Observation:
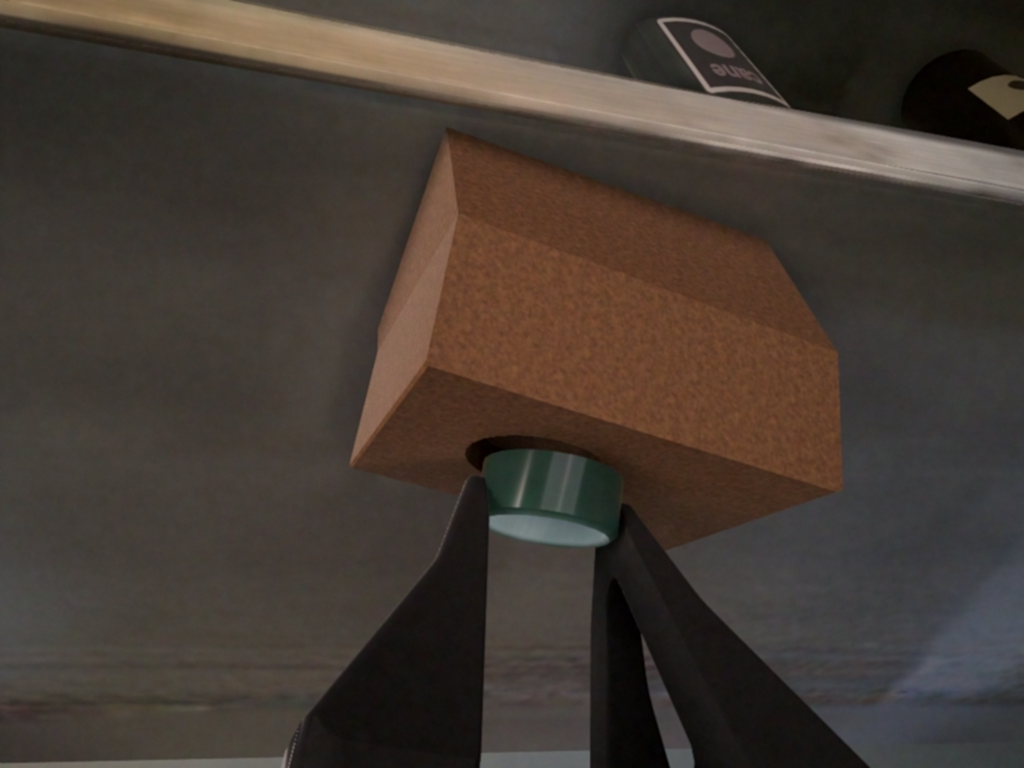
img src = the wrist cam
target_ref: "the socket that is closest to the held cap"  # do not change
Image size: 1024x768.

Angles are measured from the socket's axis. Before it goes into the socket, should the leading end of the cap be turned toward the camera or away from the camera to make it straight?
away

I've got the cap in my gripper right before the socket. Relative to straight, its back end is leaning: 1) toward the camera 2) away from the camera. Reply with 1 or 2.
2

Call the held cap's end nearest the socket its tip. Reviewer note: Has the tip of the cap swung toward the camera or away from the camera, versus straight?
The tip has swung 4° toward the camera.

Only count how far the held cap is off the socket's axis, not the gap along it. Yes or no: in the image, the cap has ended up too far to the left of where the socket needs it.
No

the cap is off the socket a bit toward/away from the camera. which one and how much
toward, 4 mm
